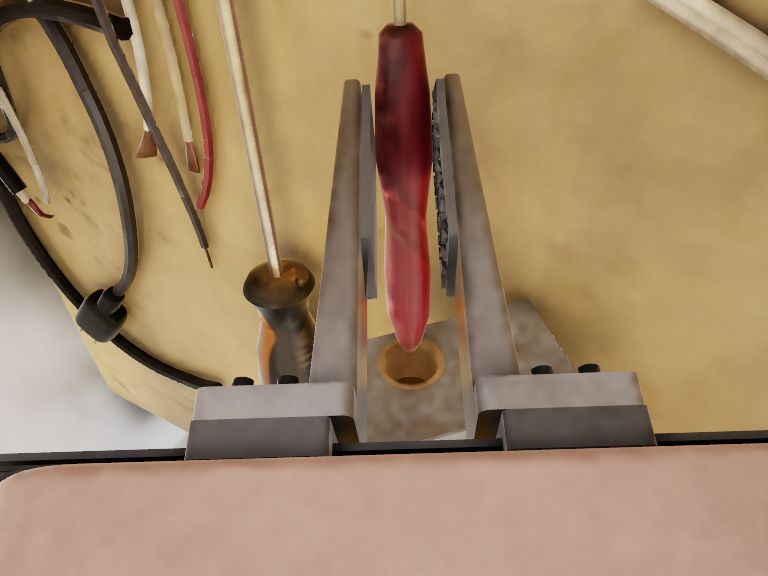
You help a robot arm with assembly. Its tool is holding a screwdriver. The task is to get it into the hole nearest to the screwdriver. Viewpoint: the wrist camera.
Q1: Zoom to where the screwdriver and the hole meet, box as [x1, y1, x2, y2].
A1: [300, 200, 490, 390]
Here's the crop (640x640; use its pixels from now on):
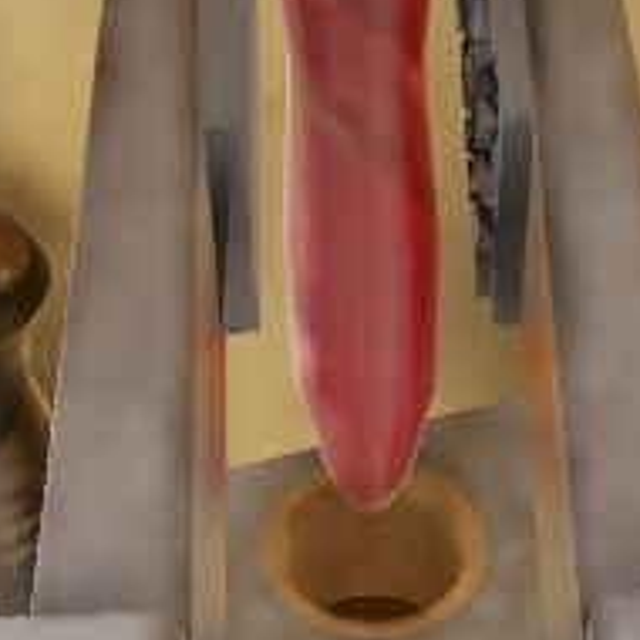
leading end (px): [370, 499]
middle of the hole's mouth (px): [373, 545]
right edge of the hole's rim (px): [469, 545]
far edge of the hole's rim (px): [372, 473]
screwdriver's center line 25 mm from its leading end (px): [364, 313]
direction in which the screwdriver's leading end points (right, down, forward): [0.05, 0.76, 0.65]
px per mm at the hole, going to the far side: 7.6
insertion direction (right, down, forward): [0.03, 0.72, 0.69]
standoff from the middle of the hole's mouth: 4.7 mm
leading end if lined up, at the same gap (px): [372, 516]
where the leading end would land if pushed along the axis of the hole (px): [370, 529]
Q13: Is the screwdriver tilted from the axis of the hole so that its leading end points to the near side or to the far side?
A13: near side
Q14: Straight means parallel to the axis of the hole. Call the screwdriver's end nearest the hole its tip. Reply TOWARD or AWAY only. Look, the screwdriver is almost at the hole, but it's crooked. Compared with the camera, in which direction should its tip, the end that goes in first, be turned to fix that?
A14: AWAY
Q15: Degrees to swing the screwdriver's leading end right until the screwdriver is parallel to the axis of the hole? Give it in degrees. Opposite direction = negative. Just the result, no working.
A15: -1
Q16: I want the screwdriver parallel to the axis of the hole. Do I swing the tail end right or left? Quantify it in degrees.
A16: 1 degree right
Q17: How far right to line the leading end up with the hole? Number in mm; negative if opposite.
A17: 0.2
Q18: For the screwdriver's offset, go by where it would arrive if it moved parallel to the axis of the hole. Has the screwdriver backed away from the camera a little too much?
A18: Yes
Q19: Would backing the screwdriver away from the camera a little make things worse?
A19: Yes
